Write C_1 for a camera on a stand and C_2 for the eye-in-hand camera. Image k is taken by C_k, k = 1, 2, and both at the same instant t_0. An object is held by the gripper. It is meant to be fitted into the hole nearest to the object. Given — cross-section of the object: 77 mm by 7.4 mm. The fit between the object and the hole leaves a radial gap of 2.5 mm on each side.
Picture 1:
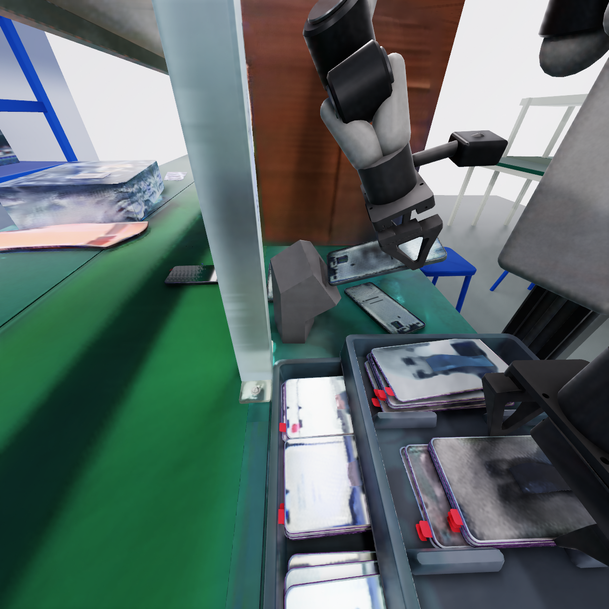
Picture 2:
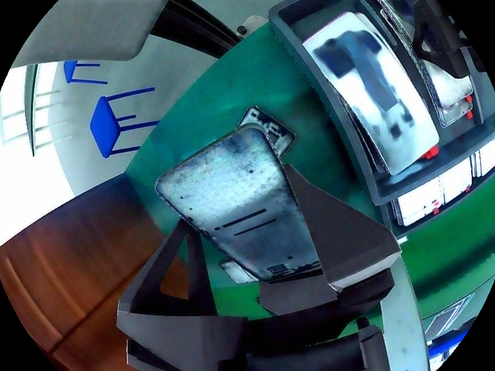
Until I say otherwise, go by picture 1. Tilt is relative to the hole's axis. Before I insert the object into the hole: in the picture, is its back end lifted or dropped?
Dropped
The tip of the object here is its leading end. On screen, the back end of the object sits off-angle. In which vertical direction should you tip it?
Up
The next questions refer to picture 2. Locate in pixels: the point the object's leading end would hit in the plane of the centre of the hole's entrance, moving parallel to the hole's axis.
(297, 272)
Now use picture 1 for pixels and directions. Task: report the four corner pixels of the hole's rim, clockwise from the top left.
(318, 256), (322, 261), (326, 288), (322, 282)
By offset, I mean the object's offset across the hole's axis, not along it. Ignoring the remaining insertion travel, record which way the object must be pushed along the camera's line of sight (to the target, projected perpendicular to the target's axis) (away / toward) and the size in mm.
Toward, 2.3 mm
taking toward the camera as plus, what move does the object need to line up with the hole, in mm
+2.3 mm
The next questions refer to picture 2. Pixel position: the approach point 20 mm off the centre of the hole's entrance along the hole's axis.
(292, 272)
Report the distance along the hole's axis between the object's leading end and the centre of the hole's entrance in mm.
8.3 mm
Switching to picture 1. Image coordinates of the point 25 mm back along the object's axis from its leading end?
(343, 265)
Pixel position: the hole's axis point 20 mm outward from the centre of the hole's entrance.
(333, 264)
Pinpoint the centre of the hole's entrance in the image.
(322, 271)
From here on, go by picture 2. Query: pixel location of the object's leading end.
(294, 272)
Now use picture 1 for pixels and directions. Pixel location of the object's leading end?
(327, 269)
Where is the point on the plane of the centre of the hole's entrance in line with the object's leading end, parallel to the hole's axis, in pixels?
(323, 271)
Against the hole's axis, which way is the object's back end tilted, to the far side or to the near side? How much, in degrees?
Far side, 1 degree
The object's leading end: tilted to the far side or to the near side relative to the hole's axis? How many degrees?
Near side, 1 degree
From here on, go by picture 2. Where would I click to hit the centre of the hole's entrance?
(299, 274)
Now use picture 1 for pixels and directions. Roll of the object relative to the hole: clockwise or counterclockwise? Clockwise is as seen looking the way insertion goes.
Counterclockwise
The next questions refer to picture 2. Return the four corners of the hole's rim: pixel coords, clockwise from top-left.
(267, 274), (332, 260), (334, 271), (268, 284)
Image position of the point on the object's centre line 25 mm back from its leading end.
(287, 263)
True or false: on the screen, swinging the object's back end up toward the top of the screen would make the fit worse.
True
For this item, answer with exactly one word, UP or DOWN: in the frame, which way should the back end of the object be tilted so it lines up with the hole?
DOWN
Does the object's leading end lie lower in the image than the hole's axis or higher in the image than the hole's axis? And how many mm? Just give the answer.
Higher, 1.4 mm
